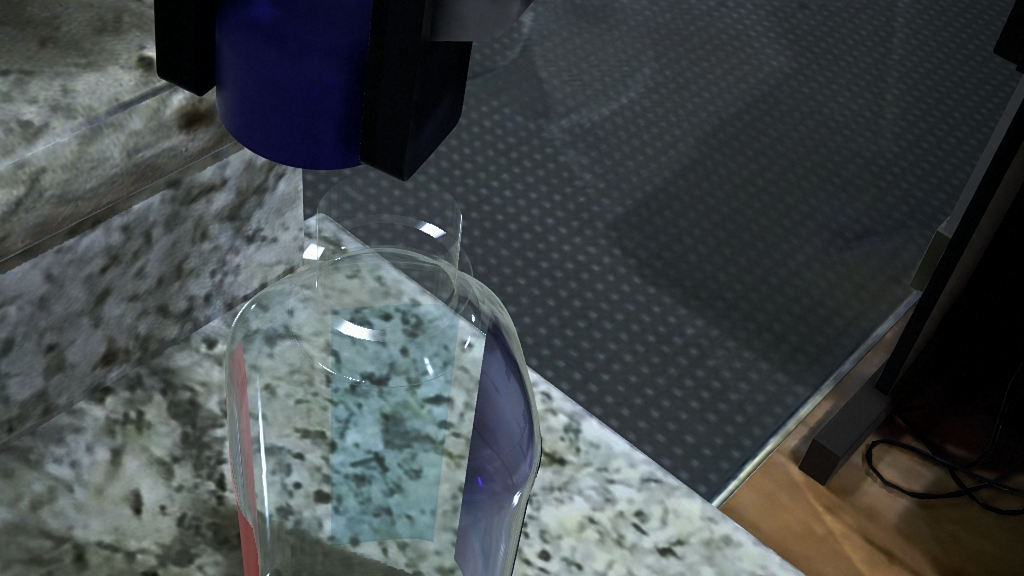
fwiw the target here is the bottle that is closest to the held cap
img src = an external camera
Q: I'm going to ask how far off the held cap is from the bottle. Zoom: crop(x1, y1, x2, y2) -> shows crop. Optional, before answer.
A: crop(110, 0, 560, 450)
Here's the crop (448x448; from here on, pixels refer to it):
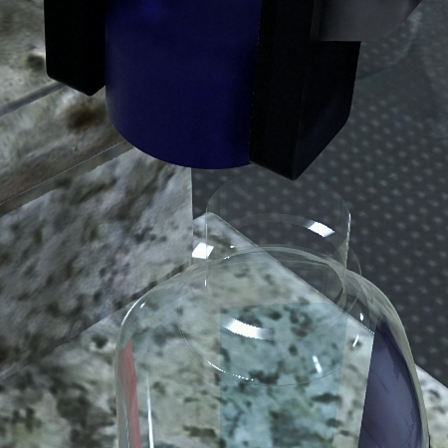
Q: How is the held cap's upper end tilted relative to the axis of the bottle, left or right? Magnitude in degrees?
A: right, 3 degrees
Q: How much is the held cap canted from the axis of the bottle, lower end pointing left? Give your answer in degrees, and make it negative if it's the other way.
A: 3
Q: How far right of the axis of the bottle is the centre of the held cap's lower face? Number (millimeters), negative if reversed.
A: -12.4
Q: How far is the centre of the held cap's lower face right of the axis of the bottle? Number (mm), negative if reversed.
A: -12.4
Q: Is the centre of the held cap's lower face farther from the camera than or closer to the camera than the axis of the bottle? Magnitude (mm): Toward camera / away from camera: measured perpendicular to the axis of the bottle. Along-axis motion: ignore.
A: farther, 1.5 mm
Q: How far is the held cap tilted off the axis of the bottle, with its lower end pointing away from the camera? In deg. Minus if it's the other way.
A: 3
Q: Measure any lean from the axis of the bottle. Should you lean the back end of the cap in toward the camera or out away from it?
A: away
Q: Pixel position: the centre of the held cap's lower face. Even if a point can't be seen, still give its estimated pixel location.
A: (205, 104)
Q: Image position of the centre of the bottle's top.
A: (278, 216)
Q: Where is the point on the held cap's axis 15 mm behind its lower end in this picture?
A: (209, 27)
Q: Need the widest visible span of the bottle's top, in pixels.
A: 145 px
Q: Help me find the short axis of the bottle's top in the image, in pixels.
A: 97 px
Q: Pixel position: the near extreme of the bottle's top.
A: (279, 268)
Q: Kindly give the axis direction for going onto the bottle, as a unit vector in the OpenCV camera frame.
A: [-0.11, 0.70, 0.71]
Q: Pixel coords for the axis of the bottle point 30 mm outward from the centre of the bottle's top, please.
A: (284, 75)
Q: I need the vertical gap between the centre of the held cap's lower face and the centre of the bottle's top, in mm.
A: 22.7 mm
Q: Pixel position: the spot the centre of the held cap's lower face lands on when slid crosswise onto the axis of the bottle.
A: (283, 112)
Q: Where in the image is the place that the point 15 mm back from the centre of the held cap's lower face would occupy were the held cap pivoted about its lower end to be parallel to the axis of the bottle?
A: (204, 24)
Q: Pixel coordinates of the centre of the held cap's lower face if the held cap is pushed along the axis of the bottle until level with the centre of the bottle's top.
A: (207, 208)
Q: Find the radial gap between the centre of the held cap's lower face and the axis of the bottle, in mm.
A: 12.5 mm
